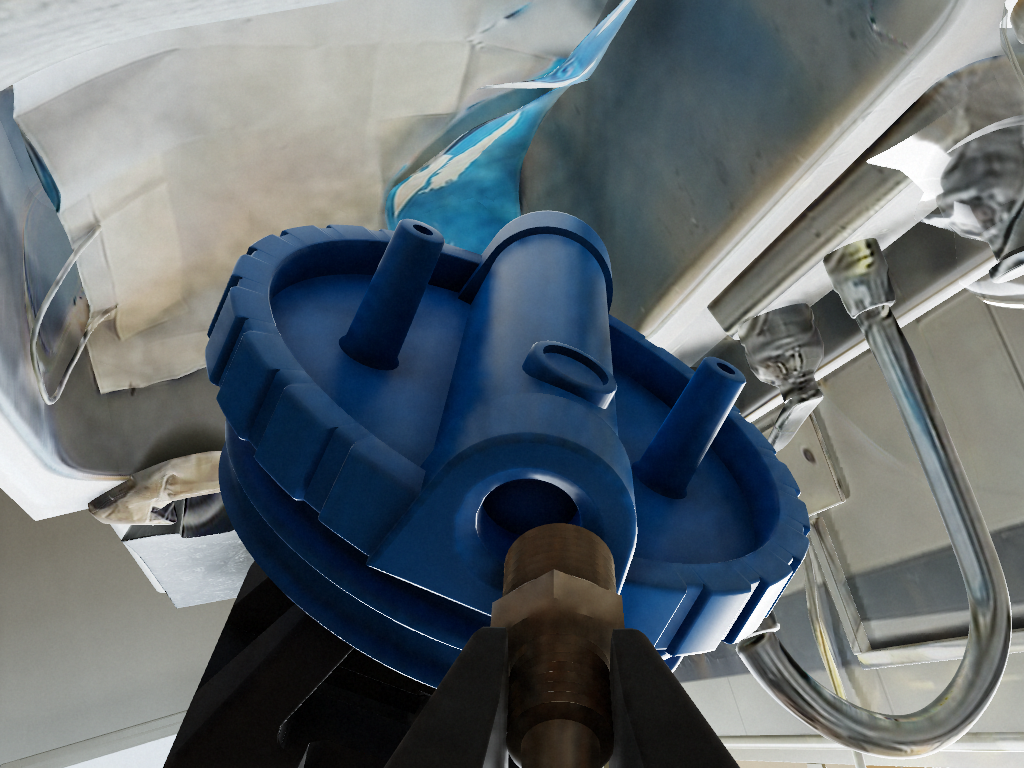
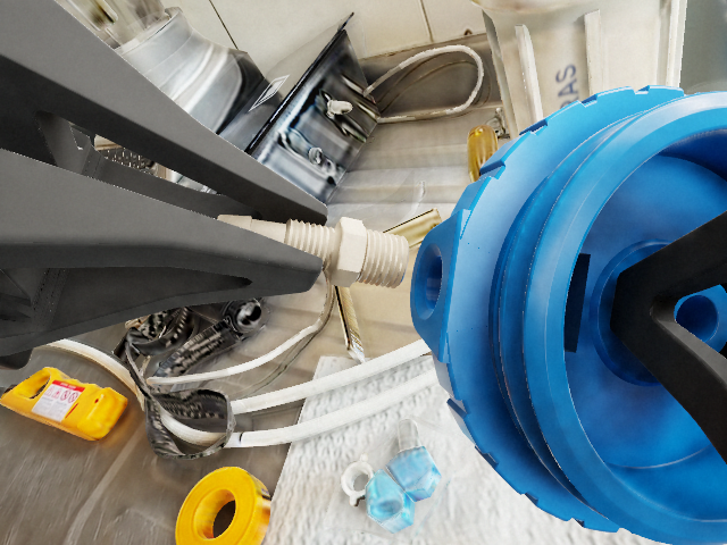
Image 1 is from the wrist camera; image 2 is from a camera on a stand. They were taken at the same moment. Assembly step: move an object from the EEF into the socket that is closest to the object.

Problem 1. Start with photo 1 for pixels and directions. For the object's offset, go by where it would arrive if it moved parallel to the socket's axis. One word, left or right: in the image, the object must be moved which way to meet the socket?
left
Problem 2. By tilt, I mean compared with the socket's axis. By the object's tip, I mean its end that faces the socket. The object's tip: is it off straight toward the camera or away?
Toward, by 3.9°.
